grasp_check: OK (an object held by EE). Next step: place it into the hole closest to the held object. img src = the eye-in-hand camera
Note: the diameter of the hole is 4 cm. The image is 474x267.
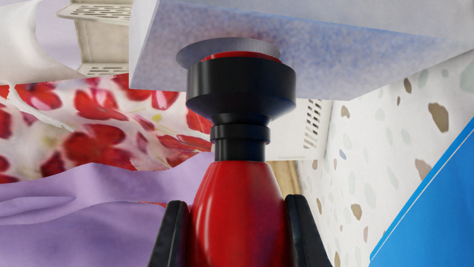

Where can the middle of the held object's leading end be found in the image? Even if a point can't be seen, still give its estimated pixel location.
x=241, y=66

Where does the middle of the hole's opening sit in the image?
x=228, y=58

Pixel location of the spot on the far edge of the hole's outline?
x=230, y=75

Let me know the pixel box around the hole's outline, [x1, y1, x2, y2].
[175, 37, 280, 75]

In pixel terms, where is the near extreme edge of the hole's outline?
x=226, y=37

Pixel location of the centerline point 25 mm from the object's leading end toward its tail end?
x=240, y=134

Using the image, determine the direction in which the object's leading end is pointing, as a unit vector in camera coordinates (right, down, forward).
[0.02, -0.98, 0.18]

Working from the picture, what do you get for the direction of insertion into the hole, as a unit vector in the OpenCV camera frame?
[-0.05, -0.98, 0.18]

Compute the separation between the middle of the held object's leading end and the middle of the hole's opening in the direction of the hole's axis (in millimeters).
6.4

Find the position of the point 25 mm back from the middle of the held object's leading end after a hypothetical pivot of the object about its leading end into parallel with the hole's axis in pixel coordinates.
x=245, y=134

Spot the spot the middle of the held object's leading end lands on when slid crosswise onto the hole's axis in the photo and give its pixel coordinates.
x=229, y=74

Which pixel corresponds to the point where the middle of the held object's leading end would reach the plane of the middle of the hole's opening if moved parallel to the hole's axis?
x=240, y=49

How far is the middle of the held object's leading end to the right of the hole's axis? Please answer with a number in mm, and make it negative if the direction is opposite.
4.8

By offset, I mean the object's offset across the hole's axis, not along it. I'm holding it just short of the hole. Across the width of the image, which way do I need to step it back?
To the left.

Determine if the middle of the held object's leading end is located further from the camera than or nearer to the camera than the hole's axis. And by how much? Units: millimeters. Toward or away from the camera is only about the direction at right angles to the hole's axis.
8.4 mm nearer

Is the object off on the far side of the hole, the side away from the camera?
No

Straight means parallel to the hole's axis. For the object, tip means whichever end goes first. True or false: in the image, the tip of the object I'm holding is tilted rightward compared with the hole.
True

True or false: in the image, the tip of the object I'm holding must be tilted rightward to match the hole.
False
